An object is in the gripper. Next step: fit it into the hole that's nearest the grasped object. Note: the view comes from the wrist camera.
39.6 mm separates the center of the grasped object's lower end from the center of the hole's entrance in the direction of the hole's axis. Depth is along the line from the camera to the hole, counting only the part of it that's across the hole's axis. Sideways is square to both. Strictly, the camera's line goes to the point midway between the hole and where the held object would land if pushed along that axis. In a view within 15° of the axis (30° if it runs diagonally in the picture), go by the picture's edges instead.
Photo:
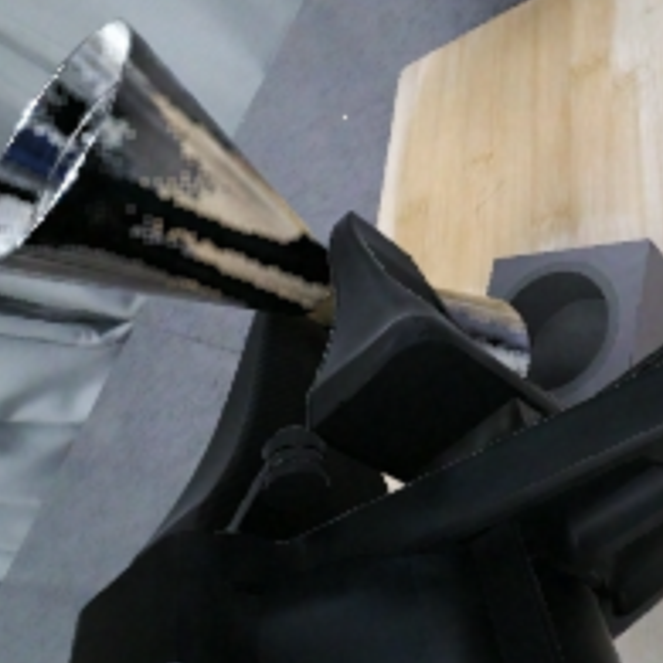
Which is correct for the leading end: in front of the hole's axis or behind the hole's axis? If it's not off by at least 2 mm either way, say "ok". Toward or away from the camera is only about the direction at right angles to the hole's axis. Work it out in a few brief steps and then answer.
Leading end at (465,367), hole at (548,329)
Gap along the axis ≈ 39.6 mm
Pushed straight in, it lands at (540,412)
Its miss has a component of 40.4 px toward the viewer
Scale that way ≈ 2.5 px/mm
Offset = 40.4 / 2.5 = 16.2 mm
Final answer: In front
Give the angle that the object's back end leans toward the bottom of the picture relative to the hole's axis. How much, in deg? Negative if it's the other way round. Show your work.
Leading end at (465,367)
50 mm back along its center line: (330,294)
If it were straight, that would be at (333,288)
The difference has a component of 6.6 px toward the bottom of the picture
At about 4.47 px/mm, that's 6.6 / 4.47 = 1.5 mm
Its back end leans asin(1.5 / 50) = 2° that way, so its leading end points toward the top of the picture
Final answer: +2
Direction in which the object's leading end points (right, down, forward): [0.61, 0.39, 0.69]
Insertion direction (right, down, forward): [0.60, 0.42, 0.68]
